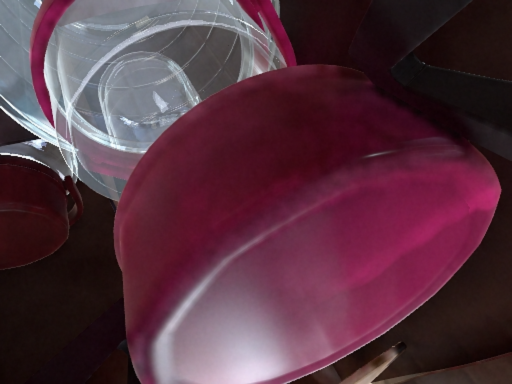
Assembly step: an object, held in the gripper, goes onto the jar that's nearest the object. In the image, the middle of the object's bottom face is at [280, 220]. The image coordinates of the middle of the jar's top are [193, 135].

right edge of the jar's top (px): [291, 80]
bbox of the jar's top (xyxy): [57, 12, 292, 207]
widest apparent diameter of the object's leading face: 322 px
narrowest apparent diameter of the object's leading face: 211 px
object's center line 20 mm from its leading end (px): [306, 263]
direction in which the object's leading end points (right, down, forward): [-0.36, -0.62, 0.70]
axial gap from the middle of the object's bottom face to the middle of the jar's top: 52.1 mm
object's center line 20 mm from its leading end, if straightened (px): [309, 267]
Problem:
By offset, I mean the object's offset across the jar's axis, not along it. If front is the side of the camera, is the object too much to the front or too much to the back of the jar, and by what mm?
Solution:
Too much to the back, 6.0 mm.
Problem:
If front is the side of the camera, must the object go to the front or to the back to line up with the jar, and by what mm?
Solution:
To the front, 6.0 mm.
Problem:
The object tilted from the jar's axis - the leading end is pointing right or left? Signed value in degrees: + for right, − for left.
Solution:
1
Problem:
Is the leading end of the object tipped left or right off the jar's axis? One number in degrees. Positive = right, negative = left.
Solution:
1
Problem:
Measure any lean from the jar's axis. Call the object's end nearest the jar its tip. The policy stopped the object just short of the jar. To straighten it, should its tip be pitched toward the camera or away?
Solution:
Its tip should be pitched toward the camera.
